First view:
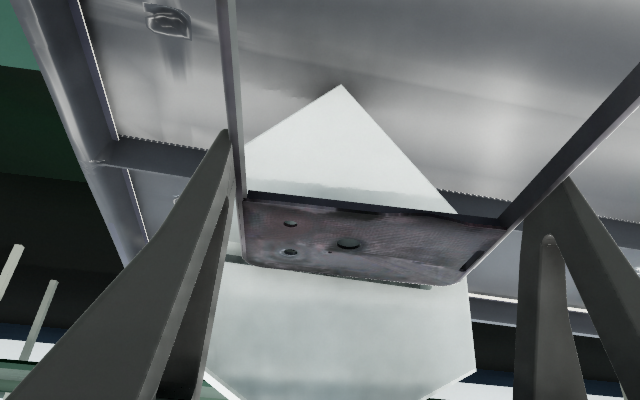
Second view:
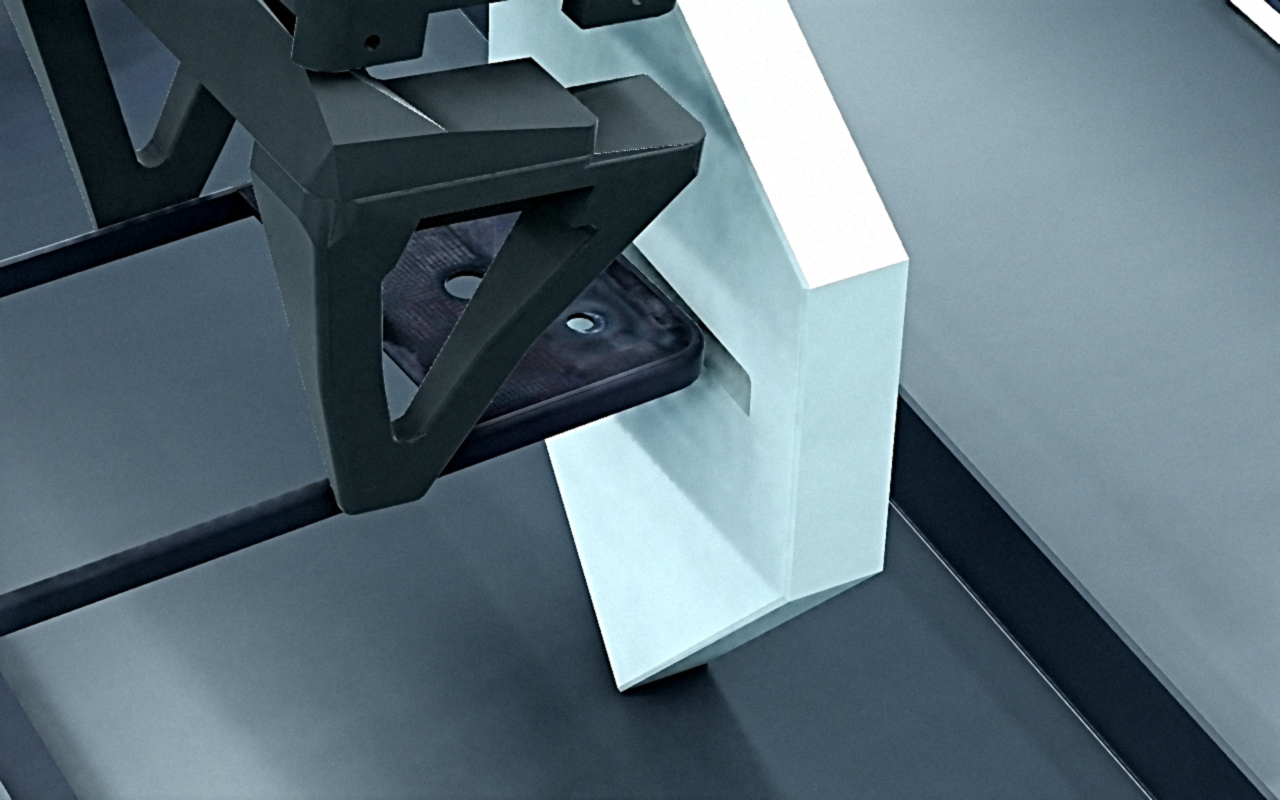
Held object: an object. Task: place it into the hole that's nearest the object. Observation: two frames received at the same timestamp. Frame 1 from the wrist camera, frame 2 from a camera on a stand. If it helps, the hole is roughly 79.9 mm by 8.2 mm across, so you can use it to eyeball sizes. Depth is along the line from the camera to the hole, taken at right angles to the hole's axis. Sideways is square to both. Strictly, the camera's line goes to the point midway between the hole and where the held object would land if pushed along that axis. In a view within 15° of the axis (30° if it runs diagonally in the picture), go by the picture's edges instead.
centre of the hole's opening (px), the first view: (329, 266)
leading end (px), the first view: (350, 270)
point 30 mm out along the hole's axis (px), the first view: (348, 229)
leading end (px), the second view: (593, 236)
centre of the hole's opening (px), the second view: (633, 263)
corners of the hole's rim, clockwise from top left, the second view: (524, 118), (751, 377), (749, 417), (523, 158)
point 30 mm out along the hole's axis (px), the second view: (470, 311)
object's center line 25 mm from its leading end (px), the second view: (464, 280)
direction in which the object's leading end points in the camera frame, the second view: [0.84, -0.30, 0.45]
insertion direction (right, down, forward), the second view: [0.88, -0.27, 0.39]
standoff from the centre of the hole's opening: 4 mm
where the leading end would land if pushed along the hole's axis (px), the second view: (614, 230)
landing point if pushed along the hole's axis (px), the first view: (347, 274)
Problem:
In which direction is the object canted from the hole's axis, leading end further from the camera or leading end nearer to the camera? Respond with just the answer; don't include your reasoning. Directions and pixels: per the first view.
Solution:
further
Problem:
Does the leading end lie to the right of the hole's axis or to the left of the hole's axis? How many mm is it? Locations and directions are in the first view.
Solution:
7 mm right
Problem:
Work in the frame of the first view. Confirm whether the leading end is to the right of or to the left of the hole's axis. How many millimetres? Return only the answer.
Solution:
7 mm right
